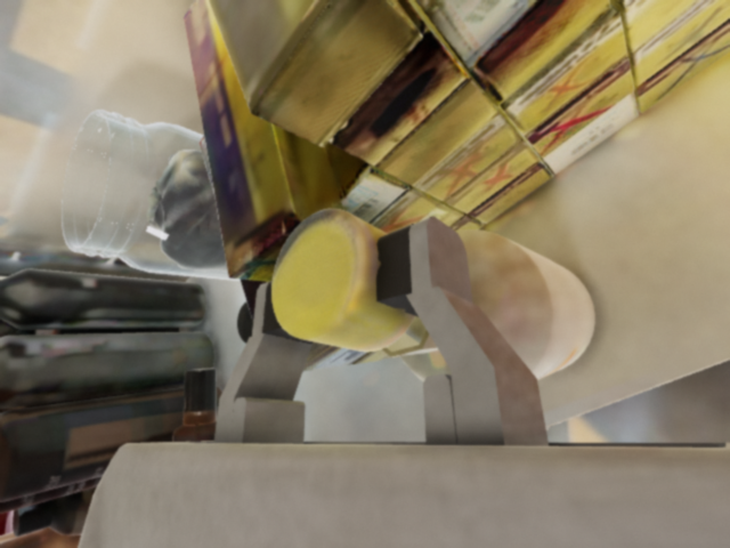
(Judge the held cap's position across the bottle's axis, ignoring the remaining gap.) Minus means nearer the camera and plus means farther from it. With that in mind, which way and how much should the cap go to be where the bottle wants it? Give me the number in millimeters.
-3.0 mm
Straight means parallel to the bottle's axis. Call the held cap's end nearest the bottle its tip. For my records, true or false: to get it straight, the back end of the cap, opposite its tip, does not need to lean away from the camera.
True
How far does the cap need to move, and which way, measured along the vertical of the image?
4.2 mm toward the bottom
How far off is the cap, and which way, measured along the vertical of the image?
4.2 mm toward the top
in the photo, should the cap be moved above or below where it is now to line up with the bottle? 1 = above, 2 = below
2
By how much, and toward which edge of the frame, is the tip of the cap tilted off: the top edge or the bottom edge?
10° toward the bottom edge
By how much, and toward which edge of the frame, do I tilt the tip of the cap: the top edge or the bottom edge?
10° toward the top edge
